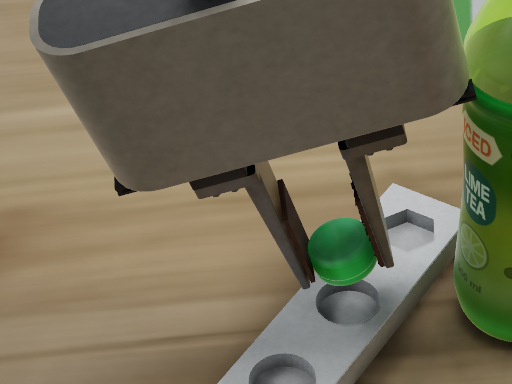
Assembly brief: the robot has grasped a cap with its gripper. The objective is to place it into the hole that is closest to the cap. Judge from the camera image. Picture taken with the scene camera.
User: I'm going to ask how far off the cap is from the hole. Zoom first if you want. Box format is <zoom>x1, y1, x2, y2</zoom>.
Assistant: <zoom>260, 210, 420, 370</zoom>
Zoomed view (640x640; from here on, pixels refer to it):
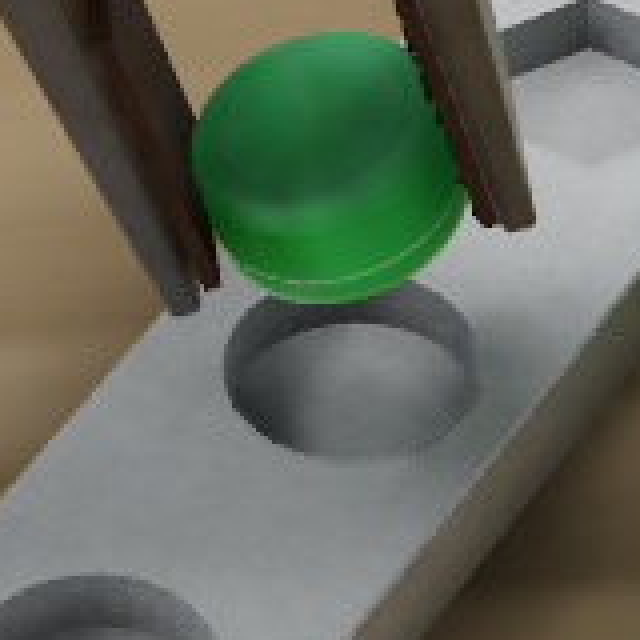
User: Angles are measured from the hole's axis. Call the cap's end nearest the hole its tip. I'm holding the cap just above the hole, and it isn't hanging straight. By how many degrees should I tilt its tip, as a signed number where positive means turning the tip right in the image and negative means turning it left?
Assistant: -13.5°
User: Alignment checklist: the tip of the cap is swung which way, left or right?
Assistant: right
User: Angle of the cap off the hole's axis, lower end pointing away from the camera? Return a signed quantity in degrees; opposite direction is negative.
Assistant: +1.8
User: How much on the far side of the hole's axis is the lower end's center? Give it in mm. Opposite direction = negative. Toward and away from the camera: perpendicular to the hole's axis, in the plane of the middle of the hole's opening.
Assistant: -2.6
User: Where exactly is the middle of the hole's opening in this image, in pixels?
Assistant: (351, 363)
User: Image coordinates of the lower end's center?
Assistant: (346, 206)
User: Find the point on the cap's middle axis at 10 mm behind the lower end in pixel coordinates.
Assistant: (323, 149)
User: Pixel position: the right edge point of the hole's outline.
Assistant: (481, 358)
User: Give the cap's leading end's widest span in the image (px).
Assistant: 255
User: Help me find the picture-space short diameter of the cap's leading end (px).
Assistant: 181
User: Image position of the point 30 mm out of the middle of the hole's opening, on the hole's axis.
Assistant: (343, 184)
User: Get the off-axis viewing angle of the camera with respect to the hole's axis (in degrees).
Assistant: 43.1
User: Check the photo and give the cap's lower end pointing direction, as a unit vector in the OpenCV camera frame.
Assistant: [0.31, 0.69, 0.66]
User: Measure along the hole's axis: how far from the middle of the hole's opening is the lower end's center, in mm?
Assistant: 29.0 mm
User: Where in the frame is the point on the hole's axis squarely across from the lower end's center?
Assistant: (343, 190)
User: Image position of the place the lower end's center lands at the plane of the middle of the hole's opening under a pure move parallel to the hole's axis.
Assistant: (354, 379)
